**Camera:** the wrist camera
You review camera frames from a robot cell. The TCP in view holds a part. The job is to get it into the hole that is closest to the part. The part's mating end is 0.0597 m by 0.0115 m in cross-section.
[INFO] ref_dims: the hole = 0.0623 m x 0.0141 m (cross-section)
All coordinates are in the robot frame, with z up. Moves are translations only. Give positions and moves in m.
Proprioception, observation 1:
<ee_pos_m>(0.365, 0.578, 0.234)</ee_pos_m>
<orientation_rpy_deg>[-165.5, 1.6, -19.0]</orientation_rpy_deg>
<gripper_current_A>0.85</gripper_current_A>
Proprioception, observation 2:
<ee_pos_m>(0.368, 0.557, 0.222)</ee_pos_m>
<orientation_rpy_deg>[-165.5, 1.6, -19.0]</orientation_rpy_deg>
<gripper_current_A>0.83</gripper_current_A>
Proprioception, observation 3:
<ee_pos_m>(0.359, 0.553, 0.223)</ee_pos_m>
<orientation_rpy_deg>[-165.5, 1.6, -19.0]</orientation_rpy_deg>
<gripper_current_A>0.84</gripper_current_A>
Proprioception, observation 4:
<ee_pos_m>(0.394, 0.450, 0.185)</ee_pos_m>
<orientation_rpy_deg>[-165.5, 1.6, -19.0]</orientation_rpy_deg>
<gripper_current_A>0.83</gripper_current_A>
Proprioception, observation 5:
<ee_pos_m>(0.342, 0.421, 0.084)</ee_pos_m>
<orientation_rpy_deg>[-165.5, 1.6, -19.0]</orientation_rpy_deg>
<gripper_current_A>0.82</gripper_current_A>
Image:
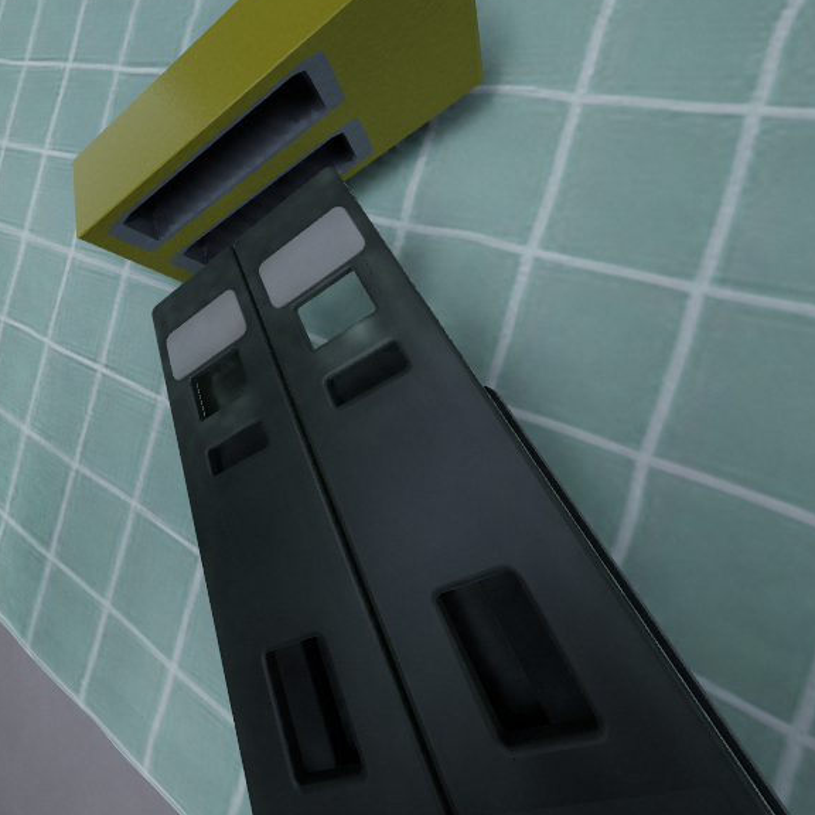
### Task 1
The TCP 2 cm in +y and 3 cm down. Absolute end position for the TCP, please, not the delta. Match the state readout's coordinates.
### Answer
(0.342, 0.441, 0.054)
